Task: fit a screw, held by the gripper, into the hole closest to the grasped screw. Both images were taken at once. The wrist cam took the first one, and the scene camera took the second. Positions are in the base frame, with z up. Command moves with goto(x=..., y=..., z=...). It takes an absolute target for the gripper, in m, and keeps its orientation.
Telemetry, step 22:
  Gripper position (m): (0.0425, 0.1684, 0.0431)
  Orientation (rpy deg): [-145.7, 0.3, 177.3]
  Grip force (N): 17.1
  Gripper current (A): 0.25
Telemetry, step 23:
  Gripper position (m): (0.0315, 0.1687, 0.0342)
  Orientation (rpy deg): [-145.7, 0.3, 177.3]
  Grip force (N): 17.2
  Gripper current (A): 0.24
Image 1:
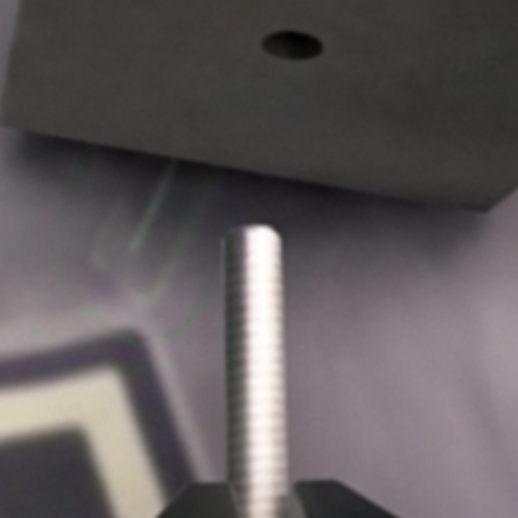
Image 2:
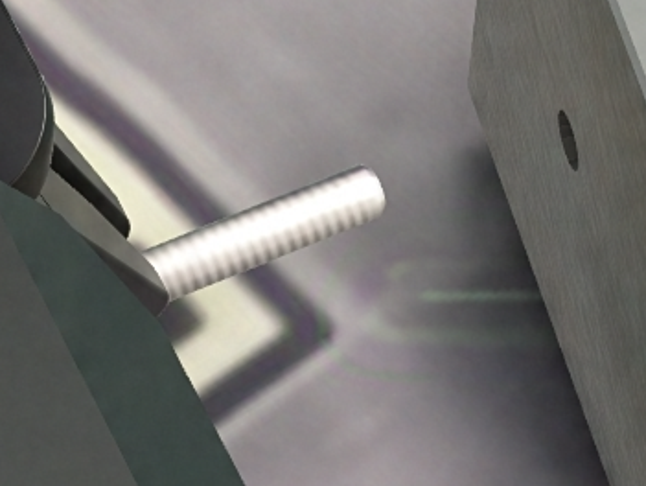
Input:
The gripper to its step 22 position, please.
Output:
goto(x=0.0425, y=0.1684, z=0.0431)
